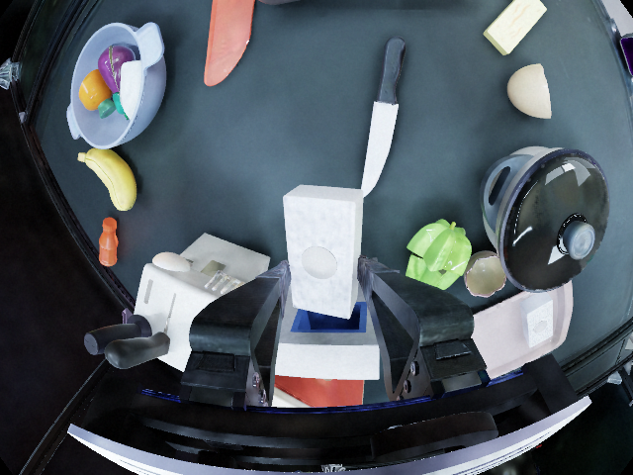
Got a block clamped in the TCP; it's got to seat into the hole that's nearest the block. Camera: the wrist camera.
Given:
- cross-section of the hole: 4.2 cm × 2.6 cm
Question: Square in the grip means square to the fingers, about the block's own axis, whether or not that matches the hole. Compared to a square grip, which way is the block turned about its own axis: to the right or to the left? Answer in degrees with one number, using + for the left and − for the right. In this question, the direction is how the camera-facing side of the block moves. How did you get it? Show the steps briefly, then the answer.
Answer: Across its leading end, its midline runs from (299,297) to (353,308)
Square in the fingers, that would run from (296,303) to (354,301)
So it's rolled about 20° to the left
=> 20
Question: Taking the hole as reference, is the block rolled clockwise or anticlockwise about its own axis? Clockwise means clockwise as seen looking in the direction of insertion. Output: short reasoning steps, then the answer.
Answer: Across its leading end, its midline runs from (299,297) to (353,308)
Matched to the hole, that would run from (297,300) to (354,305)
So it's rolled about 9° clockwise
=> clockwise
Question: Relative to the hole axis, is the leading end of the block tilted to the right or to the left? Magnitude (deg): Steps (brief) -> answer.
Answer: Leading end at (325,303)
50 mm back along its center line: (324,230)
If it were straight, that would be at (312,230)
The difference has a component of 11.9 px to the right
At about 1.88 px/mm, that's 11.9 / 1.88 = 6.3 mm
Its tail end leans asin(6.3 / 50) = 7° that way, so its leading end points to the left
=> left, 7°
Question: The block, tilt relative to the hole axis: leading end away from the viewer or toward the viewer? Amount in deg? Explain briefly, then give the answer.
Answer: Leading end at (325,303)
50 mm back along its center line: (324,230)
If it were straight, that would be at (312,230)
The difference has a component of 1.8 px toward the viewer
At about 0.74 px/mm, that's 1.8 / 0.74 = 2.4 mm
Its tail end leans asin(2.4 / 50) = 3° that way, so its leading end points away from the viewer
=> away, 3°
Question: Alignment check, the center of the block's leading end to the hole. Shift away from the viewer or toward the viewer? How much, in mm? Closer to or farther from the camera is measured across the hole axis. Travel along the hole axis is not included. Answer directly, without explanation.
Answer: away, 10.3 mm
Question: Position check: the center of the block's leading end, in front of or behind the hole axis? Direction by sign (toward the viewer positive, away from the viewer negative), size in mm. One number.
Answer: 10.3
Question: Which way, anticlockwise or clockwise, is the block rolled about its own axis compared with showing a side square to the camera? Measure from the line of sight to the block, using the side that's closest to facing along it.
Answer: clockwise
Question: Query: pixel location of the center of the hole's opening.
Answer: (330,316)
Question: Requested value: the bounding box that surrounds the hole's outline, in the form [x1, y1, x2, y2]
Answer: [297, 304, 360, 329]
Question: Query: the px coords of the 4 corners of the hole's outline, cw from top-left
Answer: (305,305), (360,304), (359,329), (297,329)
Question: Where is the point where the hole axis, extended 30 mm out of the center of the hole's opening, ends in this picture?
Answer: (324,282)
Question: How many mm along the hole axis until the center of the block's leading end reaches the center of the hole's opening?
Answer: 21.3 mm
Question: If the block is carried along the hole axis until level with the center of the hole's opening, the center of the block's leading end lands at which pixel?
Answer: (330,327)
